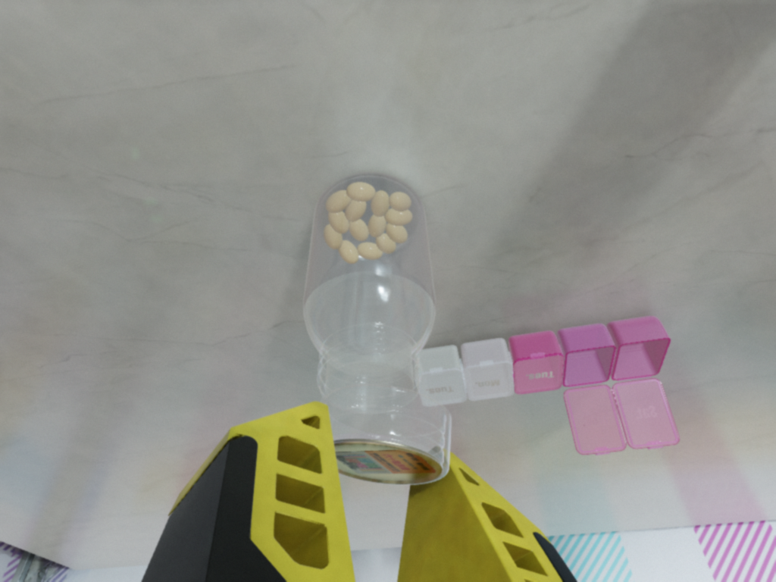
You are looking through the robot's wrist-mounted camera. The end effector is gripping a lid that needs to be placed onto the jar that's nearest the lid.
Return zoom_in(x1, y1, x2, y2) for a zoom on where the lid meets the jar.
zoom_in(260, 260, 520, 520)
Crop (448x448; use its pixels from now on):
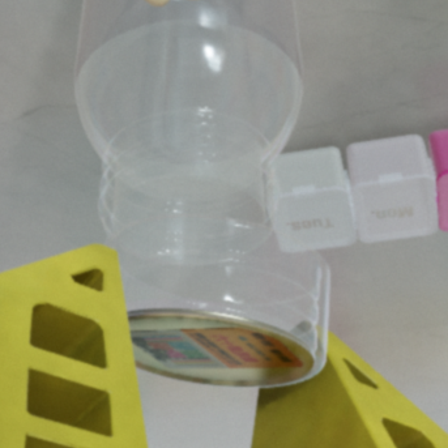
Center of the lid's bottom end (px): (216,265)
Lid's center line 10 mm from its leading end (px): (208,322)
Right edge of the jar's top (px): (275,223)
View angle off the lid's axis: 67.8°
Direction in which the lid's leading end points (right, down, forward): [0.12, -0.80, 0.59]
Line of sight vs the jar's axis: 59.1°
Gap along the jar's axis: 14.9 mm
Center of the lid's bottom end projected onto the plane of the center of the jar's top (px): (214,191)
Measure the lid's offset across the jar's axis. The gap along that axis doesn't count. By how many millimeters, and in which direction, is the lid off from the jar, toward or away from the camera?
11.5 mm toward the camera
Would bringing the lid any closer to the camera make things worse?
Yes
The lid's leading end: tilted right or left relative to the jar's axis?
Right
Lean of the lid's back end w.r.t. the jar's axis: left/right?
Left
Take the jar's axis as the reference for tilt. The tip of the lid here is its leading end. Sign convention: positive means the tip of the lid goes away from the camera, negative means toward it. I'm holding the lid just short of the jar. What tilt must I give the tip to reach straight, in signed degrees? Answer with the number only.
5.9
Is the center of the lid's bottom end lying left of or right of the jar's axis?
Right
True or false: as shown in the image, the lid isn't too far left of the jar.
True
